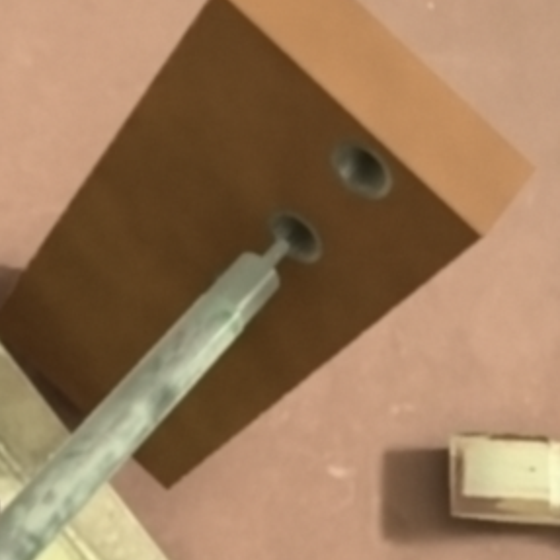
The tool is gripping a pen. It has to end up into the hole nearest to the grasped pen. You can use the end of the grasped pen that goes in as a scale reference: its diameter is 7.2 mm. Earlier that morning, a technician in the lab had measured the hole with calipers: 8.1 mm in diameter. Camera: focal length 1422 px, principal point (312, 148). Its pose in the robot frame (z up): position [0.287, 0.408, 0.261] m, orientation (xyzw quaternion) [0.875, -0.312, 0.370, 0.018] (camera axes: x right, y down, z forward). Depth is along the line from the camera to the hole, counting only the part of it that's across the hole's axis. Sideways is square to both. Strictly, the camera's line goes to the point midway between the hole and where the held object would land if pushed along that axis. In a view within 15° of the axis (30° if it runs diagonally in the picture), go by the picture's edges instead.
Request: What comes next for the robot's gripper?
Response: It's lined up and straight, so push it straight in.
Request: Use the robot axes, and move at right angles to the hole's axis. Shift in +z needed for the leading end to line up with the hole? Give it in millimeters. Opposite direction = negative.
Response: 0.6
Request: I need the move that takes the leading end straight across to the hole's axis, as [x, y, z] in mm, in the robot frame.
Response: [0.0, -0.1, 0.6]
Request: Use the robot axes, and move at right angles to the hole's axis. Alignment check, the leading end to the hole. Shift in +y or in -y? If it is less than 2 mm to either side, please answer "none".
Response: none
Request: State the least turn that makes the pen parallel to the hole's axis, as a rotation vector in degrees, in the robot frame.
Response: [0, 2, -1]
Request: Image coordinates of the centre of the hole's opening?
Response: (294, 236)
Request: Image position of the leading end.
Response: (285, 242)
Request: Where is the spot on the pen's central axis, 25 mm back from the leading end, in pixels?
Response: (187, 350)
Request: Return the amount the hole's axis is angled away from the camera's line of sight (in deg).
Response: 54
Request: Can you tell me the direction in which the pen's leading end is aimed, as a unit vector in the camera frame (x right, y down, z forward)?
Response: [0.55, -0.57, 0.61]
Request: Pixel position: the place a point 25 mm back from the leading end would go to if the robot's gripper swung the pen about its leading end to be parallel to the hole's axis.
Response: (189, 348)
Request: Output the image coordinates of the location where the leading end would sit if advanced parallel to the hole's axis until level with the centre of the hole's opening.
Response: (291, 236)
